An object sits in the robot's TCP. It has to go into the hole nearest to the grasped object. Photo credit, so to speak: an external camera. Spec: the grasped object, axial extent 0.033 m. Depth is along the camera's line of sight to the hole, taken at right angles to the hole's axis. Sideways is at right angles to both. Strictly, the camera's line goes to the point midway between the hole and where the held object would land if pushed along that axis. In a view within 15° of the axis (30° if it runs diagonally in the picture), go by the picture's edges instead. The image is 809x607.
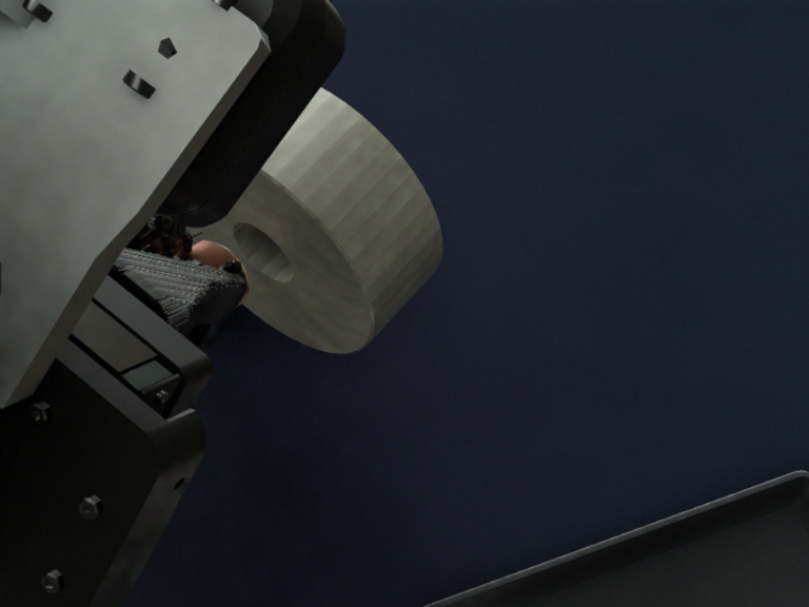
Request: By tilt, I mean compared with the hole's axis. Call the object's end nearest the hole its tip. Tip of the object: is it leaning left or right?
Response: Right.
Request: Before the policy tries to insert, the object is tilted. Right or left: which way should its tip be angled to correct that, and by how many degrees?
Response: Left, 6 degrees
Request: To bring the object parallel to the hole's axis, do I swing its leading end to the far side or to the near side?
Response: near side
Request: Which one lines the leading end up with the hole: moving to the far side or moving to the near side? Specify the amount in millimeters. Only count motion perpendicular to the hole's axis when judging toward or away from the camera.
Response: far side, 4.6 mm
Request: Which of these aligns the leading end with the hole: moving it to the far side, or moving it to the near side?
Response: far side
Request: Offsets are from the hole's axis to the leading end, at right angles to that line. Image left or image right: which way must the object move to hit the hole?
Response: Image right
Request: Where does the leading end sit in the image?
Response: [228, 266]
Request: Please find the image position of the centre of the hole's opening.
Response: [262, 252]
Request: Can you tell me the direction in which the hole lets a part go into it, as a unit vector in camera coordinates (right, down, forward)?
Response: [0.61, -0.66, 0.44]
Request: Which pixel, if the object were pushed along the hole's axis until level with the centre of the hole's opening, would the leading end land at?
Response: [258, 236]
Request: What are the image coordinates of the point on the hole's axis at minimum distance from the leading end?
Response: [233, 282]
